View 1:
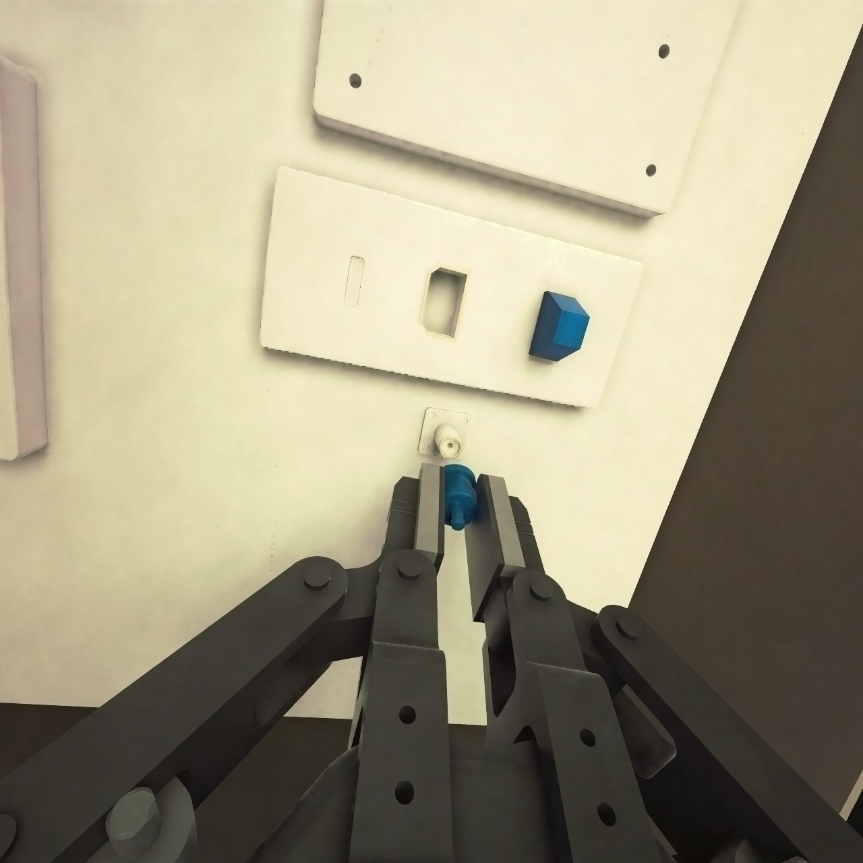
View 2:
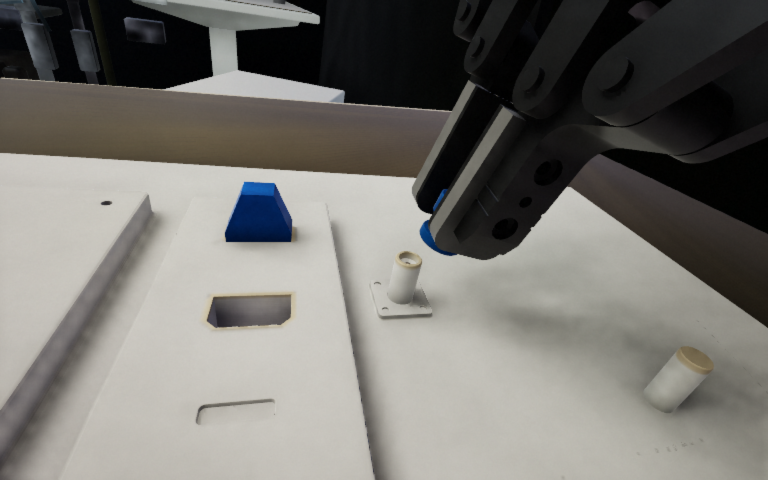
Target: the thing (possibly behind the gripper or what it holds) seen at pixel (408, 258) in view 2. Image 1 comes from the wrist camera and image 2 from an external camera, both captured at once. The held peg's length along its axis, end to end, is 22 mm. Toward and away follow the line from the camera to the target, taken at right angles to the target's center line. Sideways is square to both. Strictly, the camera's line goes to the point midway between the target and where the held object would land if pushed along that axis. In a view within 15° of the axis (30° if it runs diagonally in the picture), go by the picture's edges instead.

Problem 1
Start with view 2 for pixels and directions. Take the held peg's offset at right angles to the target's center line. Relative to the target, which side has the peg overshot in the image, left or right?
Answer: Right
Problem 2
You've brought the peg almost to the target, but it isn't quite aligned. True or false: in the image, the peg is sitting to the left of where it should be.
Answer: False
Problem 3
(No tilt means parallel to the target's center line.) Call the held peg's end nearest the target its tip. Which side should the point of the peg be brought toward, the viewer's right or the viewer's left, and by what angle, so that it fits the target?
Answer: The viewer's right, 14°
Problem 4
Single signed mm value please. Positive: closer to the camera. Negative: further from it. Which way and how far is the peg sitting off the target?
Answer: -6
